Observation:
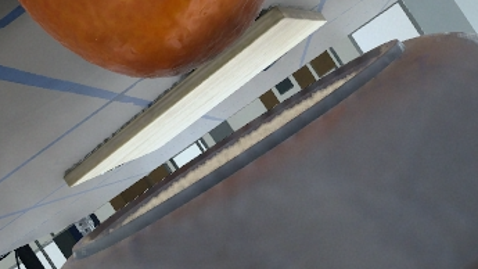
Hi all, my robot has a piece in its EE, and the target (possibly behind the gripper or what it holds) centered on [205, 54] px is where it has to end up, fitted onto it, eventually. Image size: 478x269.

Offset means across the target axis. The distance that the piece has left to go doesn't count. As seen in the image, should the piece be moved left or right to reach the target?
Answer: Right

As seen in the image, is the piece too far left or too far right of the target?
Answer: Too far left

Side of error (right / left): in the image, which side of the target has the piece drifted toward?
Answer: Left

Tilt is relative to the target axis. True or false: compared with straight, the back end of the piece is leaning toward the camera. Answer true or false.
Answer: false

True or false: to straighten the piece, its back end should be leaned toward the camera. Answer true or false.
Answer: true

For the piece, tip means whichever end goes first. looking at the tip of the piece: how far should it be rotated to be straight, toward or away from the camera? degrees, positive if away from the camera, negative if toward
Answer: +4.9°

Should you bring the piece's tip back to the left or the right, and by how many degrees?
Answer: The left, 1.6°
